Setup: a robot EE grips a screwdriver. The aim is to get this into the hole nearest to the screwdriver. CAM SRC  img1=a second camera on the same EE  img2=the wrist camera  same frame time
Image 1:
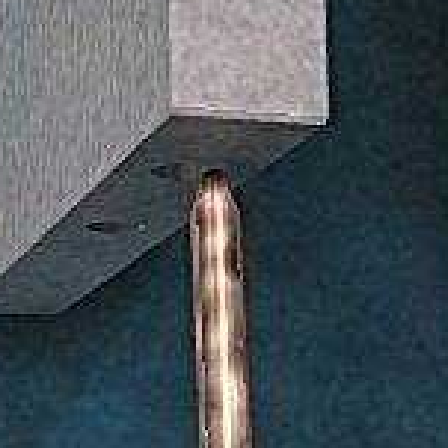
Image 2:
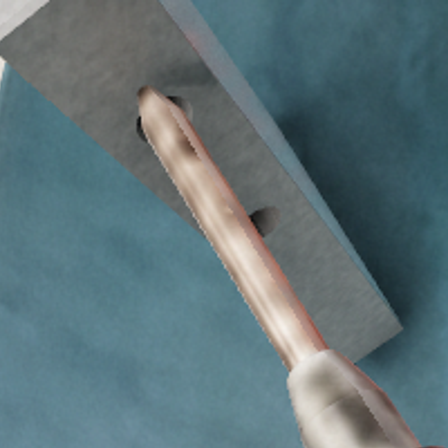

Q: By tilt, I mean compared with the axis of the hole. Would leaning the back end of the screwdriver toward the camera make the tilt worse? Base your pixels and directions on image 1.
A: Yes
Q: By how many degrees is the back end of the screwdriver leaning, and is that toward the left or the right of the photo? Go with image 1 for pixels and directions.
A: 2°, toward the right.
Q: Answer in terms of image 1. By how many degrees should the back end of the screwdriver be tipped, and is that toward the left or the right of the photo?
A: 2°, toward the left.
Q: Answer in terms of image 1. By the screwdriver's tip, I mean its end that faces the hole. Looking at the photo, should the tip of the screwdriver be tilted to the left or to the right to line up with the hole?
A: To the right.
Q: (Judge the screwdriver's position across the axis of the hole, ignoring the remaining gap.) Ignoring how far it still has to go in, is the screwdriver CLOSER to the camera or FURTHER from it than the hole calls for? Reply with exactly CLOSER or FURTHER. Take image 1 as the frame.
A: CLOSER
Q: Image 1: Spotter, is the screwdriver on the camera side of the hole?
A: Yes
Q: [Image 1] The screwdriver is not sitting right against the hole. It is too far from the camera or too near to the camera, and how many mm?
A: Too near to the camera, by 6.3 mm.
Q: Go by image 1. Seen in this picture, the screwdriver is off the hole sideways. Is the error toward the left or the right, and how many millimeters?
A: Toward the right, 2.8 mm
